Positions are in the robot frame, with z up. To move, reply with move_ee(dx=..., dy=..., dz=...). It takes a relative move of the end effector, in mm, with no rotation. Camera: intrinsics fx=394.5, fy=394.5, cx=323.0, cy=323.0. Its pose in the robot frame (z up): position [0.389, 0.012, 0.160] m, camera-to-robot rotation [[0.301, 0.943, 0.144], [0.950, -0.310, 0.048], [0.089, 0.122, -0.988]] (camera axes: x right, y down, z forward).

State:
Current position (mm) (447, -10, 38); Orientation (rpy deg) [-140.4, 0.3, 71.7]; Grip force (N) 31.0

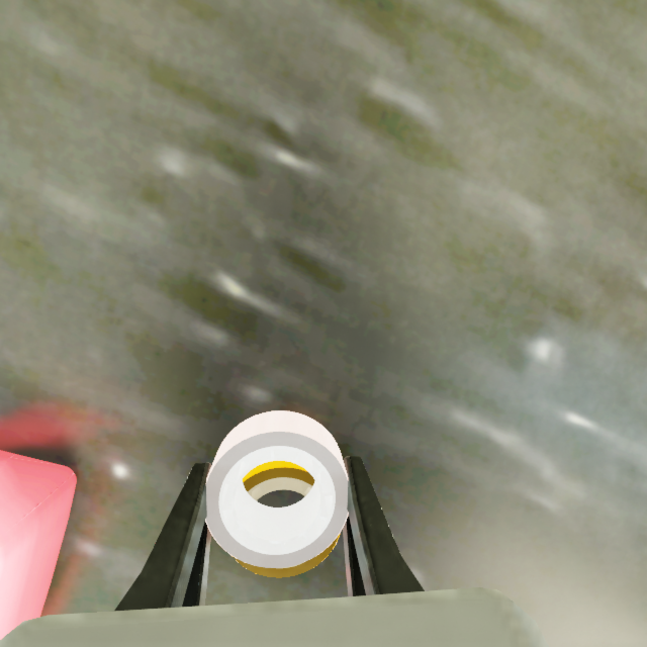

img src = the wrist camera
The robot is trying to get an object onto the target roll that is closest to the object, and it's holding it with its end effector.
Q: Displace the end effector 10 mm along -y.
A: move_ee(dx=0, dy=-10, dz=0)
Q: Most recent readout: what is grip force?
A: 31.0 N
